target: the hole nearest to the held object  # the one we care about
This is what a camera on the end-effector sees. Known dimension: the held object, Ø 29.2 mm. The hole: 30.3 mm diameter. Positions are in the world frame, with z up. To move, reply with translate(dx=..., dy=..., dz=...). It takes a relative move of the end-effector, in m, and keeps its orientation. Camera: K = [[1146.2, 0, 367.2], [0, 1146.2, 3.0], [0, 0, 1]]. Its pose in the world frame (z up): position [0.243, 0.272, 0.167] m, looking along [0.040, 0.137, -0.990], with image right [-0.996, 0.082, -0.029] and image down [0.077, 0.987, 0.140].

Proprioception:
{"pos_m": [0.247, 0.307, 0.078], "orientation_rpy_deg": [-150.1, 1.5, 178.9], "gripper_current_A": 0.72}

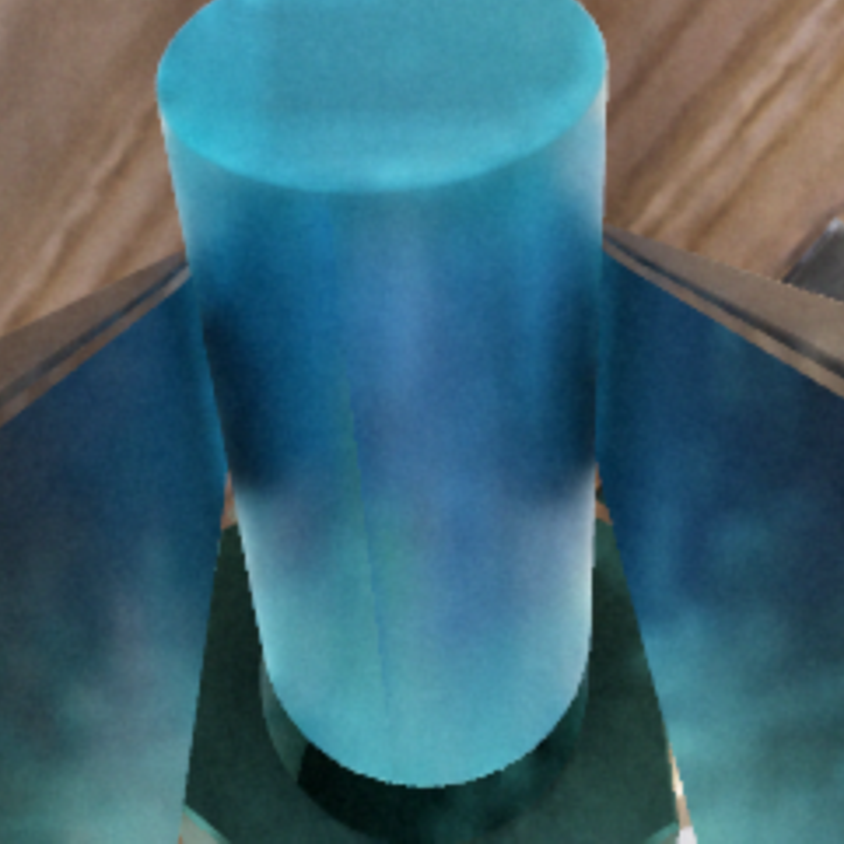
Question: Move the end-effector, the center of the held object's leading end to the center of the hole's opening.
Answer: translate(dx=0.001, dy=0.006, dz=-0.003)
